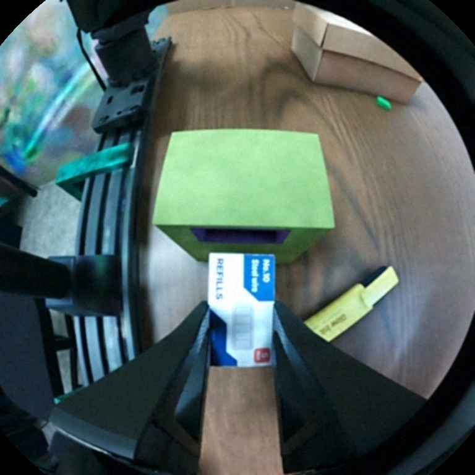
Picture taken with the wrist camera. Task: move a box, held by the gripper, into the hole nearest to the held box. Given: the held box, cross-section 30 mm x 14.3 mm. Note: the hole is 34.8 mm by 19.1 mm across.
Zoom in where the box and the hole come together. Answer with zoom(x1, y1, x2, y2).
zoom(130, 190, 330, 390)
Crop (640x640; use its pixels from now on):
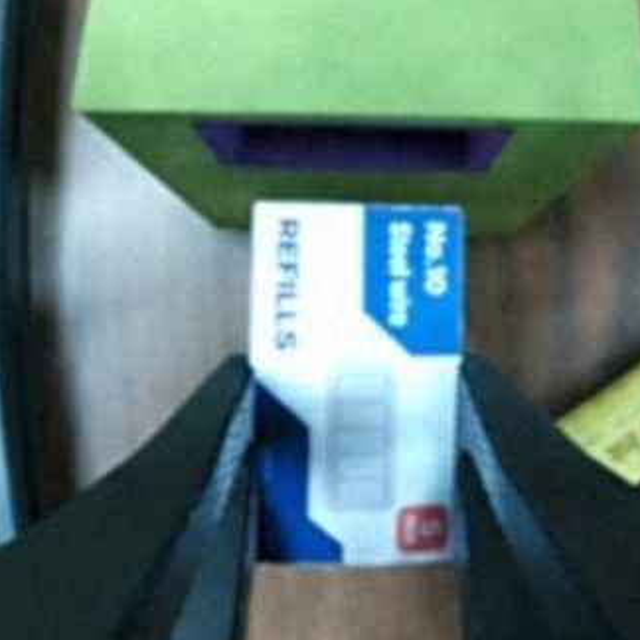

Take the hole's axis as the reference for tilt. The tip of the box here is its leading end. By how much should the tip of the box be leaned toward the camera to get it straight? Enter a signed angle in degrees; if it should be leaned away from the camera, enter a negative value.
-3°

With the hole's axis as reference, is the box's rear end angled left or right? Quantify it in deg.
right, 1°

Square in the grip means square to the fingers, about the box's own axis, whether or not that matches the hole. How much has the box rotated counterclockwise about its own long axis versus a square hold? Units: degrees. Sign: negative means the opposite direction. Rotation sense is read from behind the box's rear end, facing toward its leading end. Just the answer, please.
-4

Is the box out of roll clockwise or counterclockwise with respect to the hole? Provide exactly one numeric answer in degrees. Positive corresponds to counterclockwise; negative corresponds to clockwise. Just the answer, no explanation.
-6

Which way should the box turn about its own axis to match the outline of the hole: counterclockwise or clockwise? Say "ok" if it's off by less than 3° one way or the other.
counterclockwise

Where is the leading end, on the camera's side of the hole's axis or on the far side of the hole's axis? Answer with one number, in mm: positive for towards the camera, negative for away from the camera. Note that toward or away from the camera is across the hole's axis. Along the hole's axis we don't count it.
-12.8

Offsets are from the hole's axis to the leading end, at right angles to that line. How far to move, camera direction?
12.8 mm toward the camera.

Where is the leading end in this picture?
[355, 211]

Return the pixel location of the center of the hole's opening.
[353, 148]

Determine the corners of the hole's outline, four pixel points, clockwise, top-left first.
[213, 124], [491, 129], [468, 169], [240, 164]

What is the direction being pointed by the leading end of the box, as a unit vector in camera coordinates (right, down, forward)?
[0.02, -0.97, 0.23]

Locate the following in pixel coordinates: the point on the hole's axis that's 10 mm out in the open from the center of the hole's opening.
[351, 220]

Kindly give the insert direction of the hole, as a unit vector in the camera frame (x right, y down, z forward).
[0.03, -0.96, 0.28]

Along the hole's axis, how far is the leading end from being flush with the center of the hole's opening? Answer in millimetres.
6.2 mm

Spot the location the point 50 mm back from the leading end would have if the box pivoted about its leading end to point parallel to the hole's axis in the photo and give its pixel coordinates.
[346, 537]

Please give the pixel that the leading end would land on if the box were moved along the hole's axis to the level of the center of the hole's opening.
[356, 172]

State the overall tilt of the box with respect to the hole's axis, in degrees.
3°
